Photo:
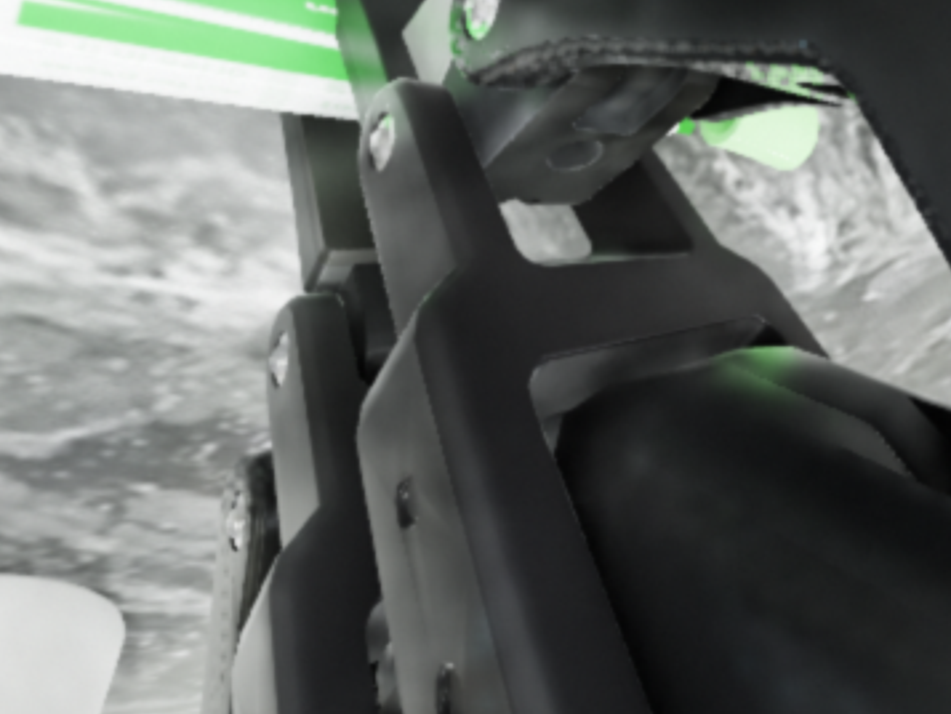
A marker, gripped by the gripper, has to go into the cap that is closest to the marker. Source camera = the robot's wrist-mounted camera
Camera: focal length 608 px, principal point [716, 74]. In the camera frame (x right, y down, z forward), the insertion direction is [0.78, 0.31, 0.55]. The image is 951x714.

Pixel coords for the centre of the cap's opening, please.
[721, 108]

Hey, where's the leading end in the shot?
[689, 125]

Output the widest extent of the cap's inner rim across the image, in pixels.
56

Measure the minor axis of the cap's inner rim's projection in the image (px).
32

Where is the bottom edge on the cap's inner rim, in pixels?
[712, 135]

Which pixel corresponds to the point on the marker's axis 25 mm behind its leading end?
[592, 107]

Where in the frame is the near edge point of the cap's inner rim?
[737, 113]

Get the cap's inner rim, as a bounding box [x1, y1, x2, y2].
[704, 81, 740, 135]

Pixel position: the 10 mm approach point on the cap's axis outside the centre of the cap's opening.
[686, 95]

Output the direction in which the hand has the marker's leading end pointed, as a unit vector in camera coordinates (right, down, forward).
[0.70, 0.20, 0.69]

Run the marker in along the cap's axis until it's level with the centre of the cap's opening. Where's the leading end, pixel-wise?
[719, 135]

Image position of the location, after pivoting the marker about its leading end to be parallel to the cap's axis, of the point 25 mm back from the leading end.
[586, 92]

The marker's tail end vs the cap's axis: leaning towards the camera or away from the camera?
Towards

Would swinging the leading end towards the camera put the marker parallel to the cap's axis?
Yes

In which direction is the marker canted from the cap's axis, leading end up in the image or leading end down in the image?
Up

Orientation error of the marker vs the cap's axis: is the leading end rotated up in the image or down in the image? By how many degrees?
5.0 degrees up

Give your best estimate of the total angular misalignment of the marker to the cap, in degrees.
10.9
